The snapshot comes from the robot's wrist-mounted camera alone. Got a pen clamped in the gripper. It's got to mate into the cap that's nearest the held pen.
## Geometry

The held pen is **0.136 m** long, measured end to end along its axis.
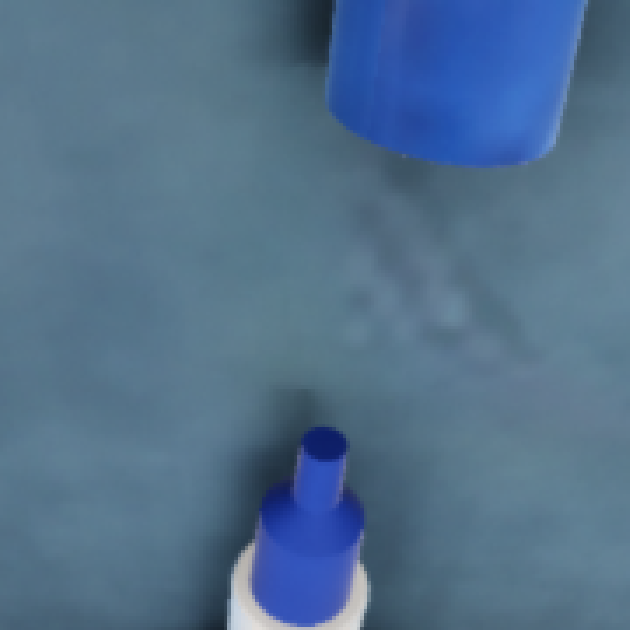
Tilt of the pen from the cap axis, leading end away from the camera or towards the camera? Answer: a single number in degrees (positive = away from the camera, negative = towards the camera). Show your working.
Leading end at (325, 443)
20 mm back along its center line: (303, 571)
If it were straight, that would be at (307, 572)
The difference has a component of 0.4 px away from the camera
At about 8.0 px/mm, that's 0.4 / 8.0 = 0.0 mm
Its back end leans asin(0.0 / 20) = 0° that way
=> 0
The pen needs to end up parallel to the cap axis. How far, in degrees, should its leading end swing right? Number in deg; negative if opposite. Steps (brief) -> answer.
Leading end at (325, 443)
20 mm back along its center line: (303, 571)
If it were straight, that would be at (307, 572)
The difference has a component of 4.1 px left
At about 9.61 px/mm, that's 4.1 / 9.61 = 0.4 mm
Its back end leans asin(0.4 / 20) = 1° that way, so its leading end points right
=> -1
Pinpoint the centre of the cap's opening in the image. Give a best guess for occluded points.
(441, 110)
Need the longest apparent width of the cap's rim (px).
218 px
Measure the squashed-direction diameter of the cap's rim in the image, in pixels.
87 px
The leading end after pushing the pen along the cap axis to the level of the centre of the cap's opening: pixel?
(368, 99)
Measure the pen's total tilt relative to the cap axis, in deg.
1°
